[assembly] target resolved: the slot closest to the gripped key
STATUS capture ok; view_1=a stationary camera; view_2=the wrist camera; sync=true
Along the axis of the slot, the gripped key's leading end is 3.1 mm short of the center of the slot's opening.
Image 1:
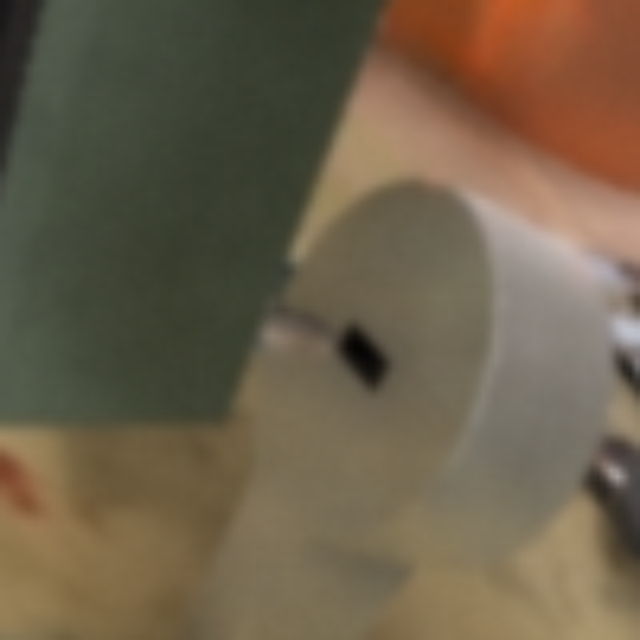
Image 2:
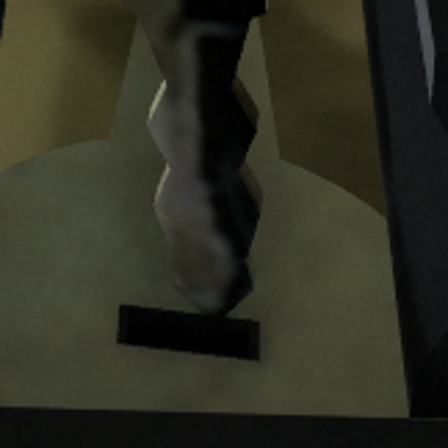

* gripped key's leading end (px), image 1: [334, 342]
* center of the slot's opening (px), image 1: [362, 356]
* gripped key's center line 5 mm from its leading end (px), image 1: [304, 333]
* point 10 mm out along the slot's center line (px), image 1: [291, 331]
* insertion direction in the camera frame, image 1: [0.74, 0.32, 0.59]
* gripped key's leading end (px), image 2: [215, 305]
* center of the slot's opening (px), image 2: [188, 332]
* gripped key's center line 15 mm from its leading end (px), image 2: [206, 160]
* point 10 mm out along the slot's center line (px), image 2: [208, 237]
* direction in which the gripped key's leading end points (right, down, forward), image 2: [0.07, 0.78, 0.62]
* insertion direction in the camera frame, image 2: [-0.12, 0.79, 0.60]
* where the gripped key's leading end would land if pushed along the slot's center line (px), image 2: [209, 334]
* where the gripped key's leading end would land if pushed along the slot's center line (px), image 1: [356, 349]
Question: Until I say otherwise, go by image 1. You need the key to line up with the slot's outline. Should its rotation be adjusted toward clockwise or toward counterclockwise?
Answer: It should be adjusted toward counterclockwise.
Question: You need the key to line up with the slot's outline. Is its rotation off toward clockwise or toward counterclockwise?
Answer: It's off toward clockwise.
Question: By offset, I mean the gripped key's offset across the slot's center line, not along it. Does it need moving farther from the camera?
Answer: No.
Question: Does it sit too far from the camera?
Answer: Yes.
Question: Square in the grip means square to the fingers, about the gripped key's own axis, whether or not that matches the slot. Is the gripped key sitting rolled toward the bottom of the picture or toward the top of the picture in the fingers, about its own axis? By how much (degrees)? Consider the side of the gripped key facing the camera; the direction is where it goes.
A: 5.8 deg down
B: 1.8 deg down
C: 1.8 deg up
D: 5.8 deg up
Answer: A
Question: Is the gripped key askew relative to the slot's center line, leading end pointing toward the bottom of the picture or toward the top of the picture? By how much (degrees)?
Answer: 1.7 deg up
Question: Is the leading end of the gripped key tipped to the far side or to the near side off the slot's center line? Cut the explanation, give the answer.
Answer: far side
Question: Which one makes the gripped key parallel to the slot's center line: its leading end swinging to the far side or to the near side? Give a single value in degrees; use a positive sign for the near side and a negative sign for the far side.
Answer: 10.9
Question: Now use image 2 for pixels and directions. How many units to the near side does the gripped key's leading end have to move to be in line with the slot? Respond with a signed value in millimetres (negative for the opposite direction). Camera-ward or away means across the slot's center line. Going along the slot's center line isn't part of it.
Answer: 0.3
